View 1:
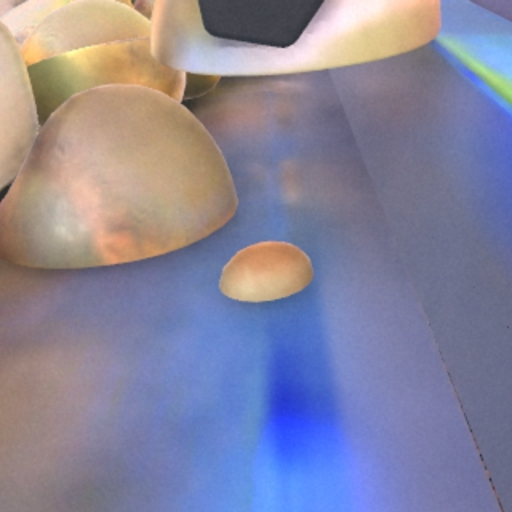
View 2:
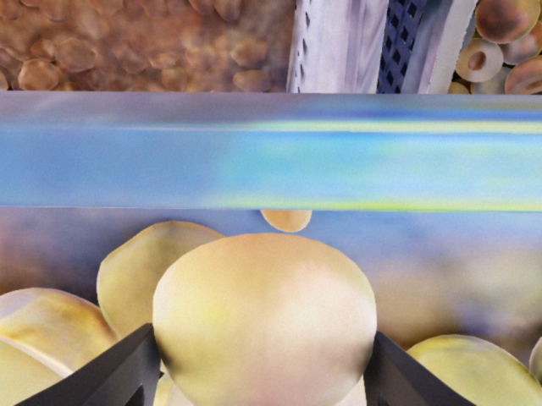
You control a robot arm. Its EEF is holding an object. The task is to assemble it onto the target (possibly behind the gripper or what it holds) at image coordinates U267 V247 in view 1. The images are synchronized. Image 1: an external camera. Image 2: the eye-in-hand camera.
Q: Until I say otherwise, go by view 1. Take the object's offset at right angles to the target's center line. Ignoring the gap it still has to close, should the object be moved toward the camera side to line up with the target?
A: Yes
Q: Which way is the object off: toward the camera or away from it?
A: Away from the camera, 5.7 mm.
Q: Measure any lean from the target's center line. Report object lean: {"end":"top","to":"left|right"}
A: {"end":"top","to":"left"}
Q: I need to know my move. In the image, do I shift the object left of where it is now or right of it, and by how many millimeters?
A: Left of it, 3.5 mm
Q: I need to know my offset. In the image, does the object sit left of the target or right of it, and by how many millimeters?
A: Right of it, 3.5 mm
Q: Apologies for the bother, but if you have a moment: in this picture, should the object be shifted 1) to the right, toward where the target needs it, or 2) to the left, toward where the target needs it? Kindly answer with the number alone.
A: 2
